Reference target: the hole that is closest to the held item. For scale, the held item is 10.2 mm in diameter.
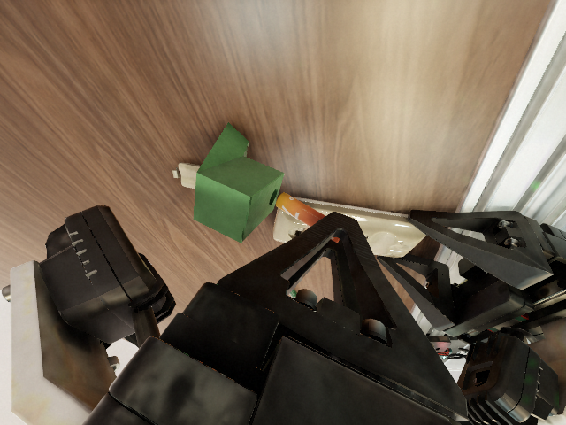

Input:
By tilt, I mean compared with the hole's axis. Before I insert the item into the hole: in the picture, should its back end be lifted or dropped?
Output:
Lifted
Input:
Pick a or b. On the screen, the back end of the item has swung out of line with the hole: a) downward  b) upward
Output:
a
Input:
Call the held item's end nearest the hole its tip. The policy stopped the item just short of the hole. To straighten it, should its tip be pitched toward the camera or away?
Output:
Its tip should be pitched toward the camera.
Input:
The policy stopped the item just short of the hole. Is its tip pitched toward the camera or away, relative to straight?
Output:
Its tip is pitched away from the camera.
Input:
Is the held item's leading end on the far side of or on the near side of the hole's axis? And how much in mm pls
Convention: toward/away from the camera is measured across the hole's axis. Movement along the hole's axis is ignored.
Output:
Hard to tell from this view: somewhere between 4 mm to the near side and 7 mm to the far side. A closer look or another angle would help.
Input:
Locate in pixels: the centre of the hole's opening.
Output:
(273, 197)
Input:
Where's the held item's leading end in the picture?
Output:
(279, 199)
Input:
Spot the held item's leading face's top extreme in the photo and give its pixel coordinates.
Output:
(284, 192)
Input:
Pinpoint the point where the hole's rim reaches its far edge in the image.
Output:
(275, 197)
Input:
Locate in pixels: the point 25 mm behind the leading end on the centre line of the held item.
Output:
(314, 219)
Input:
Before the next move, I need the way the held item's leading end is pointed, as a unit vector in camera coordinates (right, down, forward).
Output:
[-0.82, -0.49, 0.29]
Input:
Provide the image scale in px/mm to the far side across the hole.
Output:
0.4
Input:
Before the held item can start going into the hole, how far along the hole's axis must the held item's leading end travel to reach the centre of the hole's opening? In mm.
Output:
4 mm
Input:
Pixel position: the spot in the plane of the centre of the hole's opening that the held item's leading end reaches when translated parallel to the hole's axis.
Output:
(274, 196)
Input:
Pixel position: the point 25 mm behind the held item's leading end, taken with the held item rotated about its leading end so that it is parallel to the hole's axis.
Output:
(317, 215)
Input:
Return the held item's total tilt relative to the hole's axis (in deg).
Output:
9°
